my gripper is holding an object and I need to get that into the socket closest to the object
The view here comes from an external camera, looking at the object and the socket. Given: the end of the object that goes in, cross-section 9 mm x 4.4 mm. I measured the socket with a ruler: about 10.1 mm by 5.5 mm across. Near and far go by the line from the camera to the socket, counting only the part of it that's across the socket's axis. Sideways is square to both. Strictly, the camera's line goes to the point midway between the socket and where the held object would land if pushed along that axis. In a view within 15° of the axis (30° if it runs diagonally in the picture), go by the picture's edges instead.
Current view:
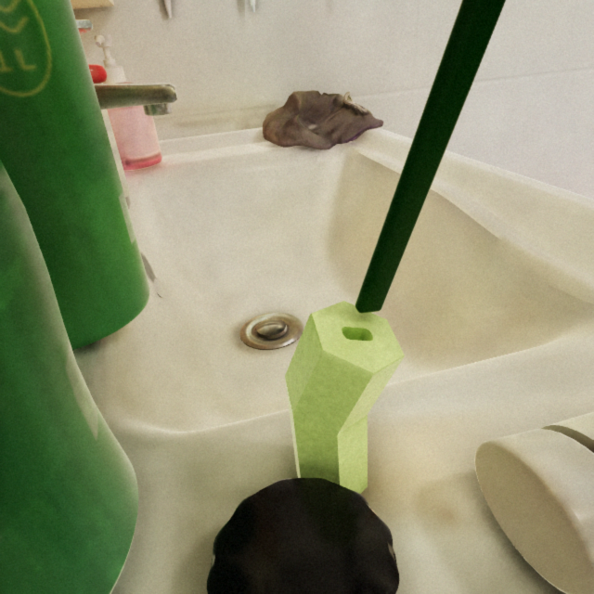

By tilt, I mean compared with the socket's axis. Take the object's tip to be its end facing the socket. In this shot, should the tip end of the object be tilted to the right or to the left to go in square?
It should be tilted to the left.

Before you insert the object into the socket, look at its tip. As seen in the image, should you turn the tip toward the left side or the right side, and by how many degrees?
The left side, 5 degrees

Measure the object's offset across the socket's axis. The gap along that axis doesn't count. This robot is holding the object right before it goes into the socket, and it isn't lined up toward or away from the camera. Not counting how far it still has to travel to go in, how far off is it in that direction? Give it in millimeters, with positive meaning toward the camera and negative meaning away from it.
-9.1 mm

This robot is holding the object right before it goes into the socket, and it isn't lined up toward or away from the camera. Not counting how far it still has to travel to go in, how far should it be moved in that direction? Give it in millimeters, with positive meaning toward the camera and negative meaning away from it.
+9.1 mm

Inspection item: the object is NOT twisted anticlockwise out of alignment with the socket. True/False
False

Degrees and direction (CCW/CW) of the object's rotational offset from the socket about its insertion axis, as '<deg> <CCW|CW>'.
11 CCW
